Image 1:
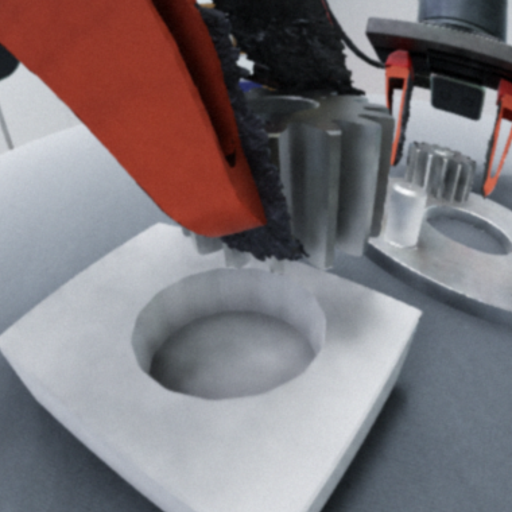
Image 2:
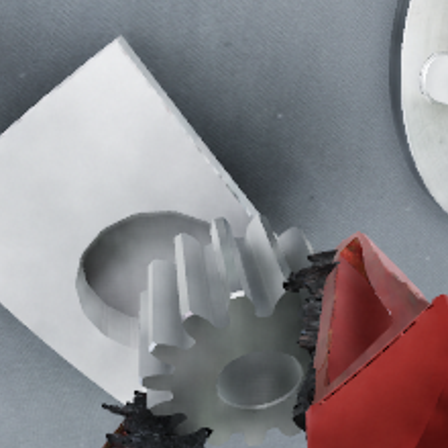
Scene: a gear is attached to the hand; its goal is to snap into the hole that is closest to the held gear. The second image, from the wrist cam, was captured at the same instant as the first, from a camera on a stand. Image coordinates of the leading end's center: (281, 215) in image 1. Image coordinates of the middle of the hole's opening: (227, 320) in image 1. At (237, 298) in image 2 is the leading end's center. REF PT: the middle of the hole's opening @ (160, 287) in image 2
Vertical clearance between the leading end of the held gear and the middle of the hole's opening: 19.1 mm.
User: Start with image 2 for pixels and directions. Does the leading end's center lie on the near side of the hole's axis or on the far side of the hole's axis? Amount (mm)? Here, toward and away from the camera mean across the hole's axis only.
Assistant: 5 mm to the near side
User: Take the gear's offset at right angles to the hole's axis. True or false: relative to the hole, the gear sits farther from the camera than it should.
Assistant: False
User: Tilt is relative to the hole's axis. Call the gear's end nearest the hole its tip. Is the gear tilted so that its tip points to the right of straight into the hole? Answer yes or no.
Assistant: yes
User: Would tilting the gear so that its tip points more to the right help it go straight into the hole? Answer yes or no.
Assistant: no
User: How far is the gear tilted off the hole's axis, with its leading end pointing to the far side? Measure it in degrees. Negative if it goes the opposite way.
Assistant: -3
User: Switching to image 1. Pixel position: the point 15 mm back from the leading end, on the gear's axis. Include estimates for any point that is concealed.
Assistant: (277, 151)
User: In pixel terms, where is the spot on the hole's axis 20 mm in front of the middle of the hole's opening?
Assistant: (217, 241)
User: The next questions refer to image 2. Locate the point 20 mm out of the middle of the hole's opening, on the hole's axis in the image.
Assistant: (166, 335)
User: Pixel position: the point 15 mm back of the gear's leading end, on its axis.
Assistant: (249, 344)
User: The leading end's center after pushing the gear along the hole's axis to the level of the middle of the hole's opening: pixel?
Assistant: (221, 256)
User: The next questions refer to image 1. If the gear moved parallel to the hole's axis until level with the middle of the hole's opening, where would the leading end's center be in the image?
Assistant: (281, 285)
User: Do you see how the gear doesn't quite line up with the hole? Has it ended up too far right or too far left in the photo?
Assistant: It's ended up too far right.
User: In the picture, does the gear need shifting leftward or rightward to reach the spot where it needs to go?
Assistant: It needs shifting leftward.
